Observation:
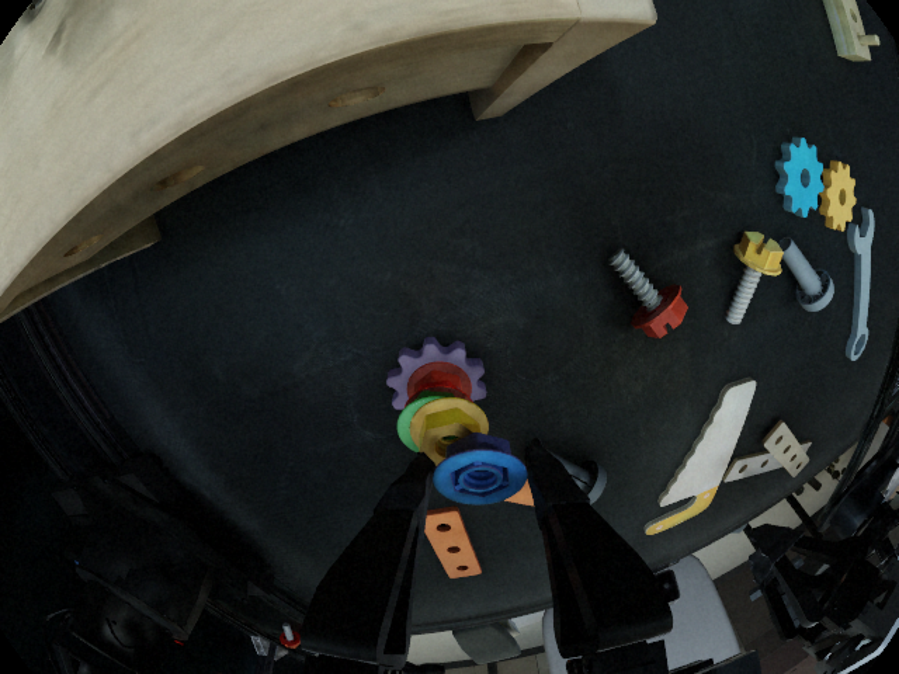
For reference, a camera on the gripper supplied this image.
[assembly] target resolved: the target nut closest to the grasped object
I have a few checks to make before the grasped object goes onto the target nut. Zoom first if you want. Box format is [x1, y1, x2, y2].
[360, 330, 570, 540]
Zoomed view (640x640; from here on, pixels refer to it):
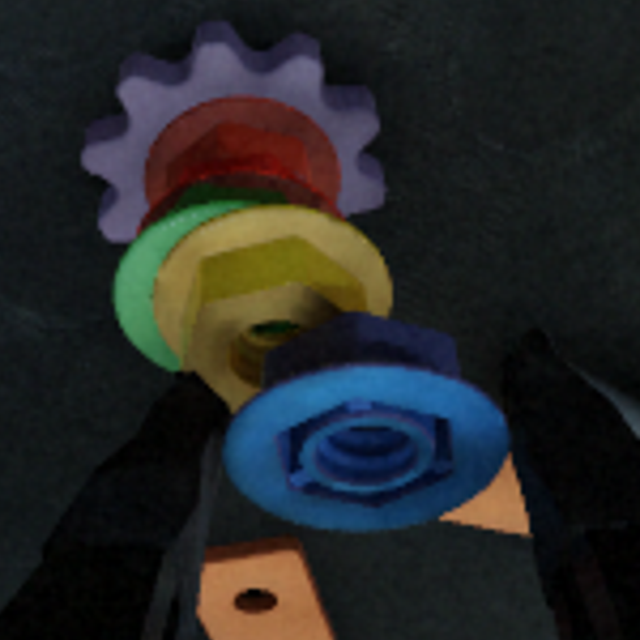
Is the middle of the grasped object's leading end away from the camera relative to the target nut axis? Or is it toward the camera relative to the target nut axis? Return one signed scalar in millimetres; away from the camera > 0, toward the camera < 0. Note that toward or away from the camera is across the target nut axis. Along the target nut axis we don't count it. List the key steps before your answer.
Leading end at (363, 379), target nut at (275, 356)
Gap along the axis ≈ 9.1 mm
Pushed straight on, it lands at (356, 332)
Its miss has a component of 15.6 px toward the camera
Scale that way ≈ 5.38 px/mm
Offset = 15.6 / 5.38 = 2.9 mm
So: -2.9
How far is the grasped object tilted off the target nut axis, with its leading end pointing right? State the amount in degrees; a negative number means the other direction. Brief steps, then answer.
Leading end at (363, 379)
10 mm back along its center line: (365, 442)
If it were straight, that would be at (371, 436)
The difference has a component of 6.1 px left
At about 8.27 px/mm, that's 6.1 / 8.27 = 0.7 mm
Its tail end leans asin(0.7 / 10) = 4° that way, so its leading end points right
So: 4
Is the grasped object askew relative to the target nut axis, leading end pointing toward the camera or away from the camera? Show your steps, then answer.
If it were straight, the grasped object would be seen about 45° from end-on
It's seen about 51° from end-on
Its tail end leans 51 - 45 = 6° away from the camera, so its leading end points toward the camera
So: toward
